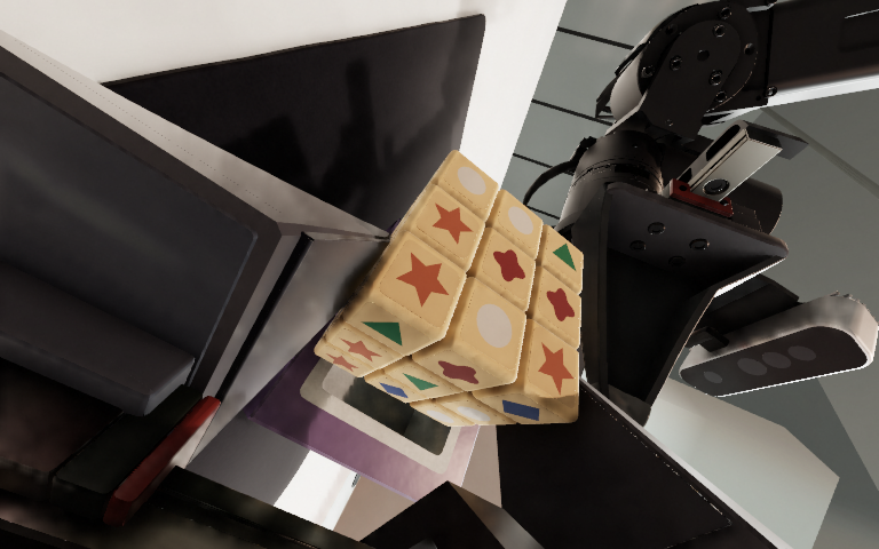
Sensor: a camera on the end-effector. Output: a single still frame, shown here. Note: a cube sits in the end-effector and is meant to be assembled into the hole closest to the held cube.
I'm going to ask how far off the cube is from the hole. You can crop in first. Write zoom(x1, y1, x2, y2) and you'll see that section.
zoom(220, 69, 700, 549)
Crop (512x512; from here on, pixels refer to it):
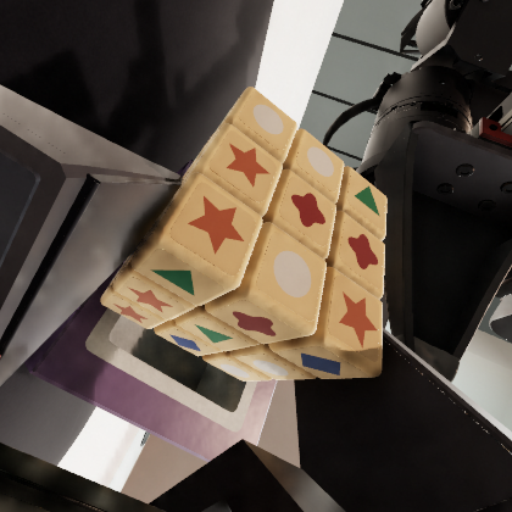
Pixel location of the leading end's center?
(207, 274)
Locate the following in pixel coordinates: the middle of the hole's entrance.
(211, 306)
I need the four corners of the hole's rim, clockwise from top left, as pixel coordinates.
(191, 209), (281, 285), (234, 415), (105, 339)
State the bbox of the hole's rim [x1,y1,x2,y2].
[105, 209, 281, 415]
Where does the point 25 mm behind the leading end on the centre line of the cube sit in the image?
(239, 253)
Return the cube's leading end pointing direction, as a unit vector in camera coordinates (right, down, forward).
[-0.50, 0.41, 0.76]
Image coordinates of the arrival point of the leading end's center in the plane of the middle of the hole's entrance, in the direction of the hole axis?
(197, 276)
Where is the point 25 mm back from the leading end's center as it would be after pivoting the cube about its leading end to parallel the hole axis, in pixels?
(246, 264)
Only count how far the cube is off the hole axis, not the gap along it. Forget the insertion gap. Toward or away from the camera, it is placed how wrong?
Too much toward the camera
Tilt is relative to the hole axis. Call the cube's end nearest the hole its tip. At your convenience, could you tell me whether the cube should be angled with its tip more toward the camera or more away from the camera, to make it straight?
Toward
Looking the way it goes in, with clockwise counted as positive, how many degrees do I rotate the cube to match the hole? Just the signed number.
+2
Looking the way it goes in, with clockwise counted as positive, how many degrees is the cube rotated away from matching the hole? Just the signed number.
-2
